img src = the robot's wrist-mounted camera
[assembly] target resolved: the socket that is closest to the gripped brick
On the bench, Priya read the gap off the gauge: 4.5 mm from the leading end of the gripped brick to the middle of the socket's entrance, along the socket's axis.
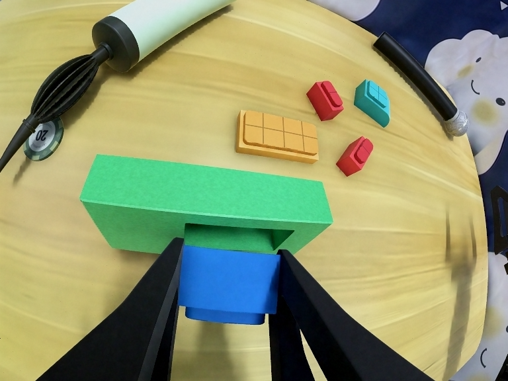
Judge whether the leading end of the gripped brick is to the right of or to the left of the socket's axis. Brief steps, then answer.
Leading end at (230, 251), socket at (236, 239)
Gap along the axis ≈ 4.5 mm
Pushed straight in, it lands at (230, 239)
Its miss has a component of 6.0 px to the left
Scale that way ≈ 2.86 px/mm
Offset = 6.0 / 2.86 = 2.1 mm
Answer: Left

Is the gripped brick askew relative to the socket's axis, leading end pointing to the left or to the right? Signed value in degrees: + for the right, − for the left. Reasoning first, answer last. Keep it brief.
Leading end at (230, 251)
20 mm back along its center line: (225, 308)
If it were straight, that would be at (233, 310)
The difference has a component of 8.2 px to the left
At about 3.08 px/mm, that's 8.2 / 3.08 = 2.7 mm
Its back end leans asin(2.7 / 20) = 8° that way, so its leading end points to the right
Answer: +8

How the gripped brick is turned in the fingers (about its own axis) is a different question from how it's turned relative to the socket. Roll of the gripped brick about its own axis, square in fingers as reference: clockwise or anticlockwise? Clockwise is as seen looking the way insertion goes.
Anticlockwise

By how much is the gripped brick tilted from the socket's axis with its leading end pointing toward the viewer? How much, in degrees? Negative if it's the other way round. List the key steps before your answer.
If it were straight, the gripped brick would be seen about 71° from end-on
It's seen about 87° from end-on
Its back end leans 87 - 71 = 16° away from the viewer, so its leading end points toward the viewer
Answer: +16

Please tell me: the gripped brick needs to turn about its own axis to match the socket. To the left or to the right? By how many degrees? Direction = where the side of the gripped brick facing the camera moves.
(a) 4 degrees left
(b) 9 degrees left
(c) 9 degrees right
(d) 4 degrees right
c

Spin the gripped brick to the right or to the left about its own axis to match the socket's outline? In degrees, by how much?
Right, 9 degrees
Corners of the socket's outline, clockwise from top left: (184, 222), (295, 230), (273, 250), (183, 246)
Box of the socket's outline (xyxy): [183, 222, 295, 250]
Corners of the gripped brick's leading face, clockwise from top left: (181, 244), (281, 254), (271, 256), (188, 247)
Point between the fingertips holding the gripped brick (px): (229, 256)
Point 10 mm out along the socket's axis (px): (237, 267)
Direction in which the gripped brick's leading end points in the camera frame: [0.08, -0.94, 0.32]
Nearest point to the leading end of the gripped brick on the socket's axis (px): (236, 251)
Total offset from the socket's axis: 2.1 mm
